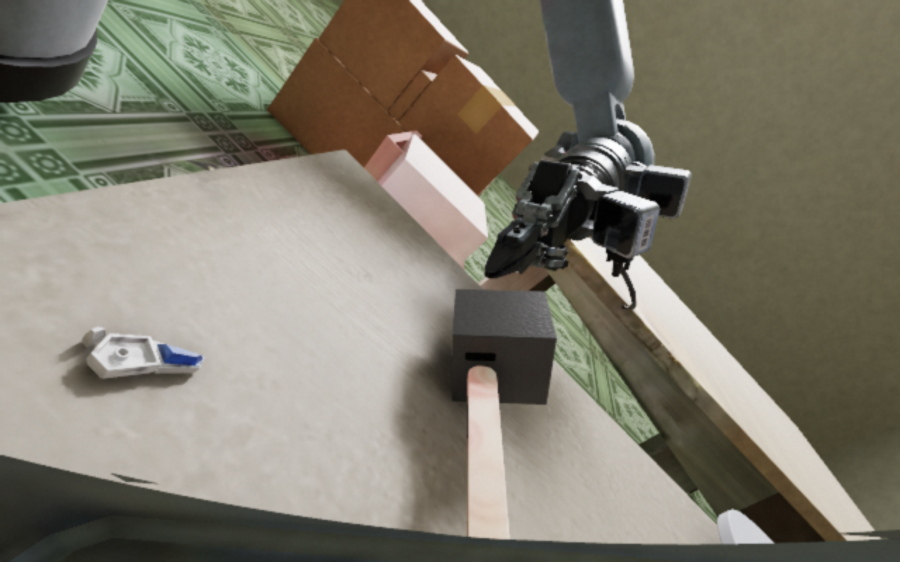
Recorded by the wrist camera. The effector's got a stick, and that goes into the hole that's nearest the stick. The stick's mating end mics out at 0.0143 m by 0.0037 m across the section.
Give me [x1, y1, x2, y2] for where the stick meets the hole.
[400, 310, 550, 460]
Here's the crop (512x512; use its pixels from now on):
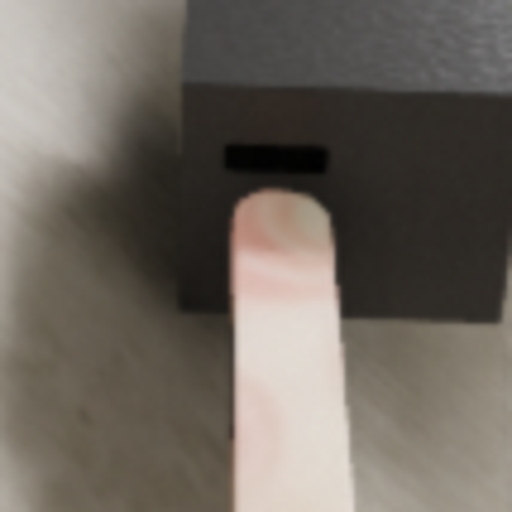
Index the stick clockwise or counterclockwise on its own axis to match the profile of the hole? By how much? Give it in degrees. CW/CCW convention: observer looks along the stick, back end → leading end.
Counterclockwise, 3°
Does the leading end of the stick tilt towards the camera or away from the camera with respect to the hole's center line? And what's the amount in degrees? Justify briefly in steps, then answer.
If it were straight, the stick would be seen about 41° from end-on
It's seen about 39° from end-on
Its back end leans 41 - 39 = 2° towards the camera, so its leading end points away from the camera
So: Away, 2°
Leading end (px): (280, 199)
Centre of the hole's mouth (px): (276, 159)
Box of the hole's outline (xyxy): [223, 143, 329, 174]
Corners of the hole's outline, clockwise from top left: (224, 143), (329, 147), (327, 174), (223, 171)
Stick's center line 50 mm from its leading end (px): (288, 462)
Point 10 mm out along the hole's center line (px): (276, 203)
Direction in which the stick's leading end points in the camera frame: [0.04, -0.47, 0.88]
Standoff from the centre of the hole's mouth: 7.2 mm
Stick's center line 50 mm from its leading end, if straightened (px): (286, 473)
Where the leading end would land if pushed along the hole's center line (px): (279, 168)
